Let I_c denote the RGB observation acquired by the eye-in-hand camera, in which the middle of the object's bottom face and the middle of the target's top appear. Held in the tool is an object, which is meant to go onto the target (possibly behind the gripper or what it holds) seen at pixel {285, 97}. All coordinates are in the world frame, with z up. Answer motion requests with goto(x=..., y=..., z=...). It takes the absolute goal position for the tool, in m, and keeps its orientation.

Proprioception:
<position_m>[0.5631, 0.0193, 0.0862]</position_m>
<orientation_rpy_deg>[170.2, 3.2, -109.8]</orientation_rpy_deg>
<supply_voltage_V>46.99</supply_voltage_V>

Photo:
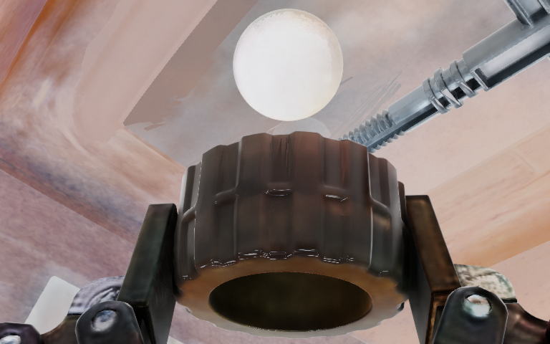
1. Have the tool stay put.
goto(x=0.5631, y=0.0193, z=0.0862)
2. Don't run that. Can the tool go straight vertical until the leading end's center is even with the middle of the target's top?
goto(x=0.5631, y=0.0193, z=0.0523)
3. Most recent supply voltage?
46.99 V
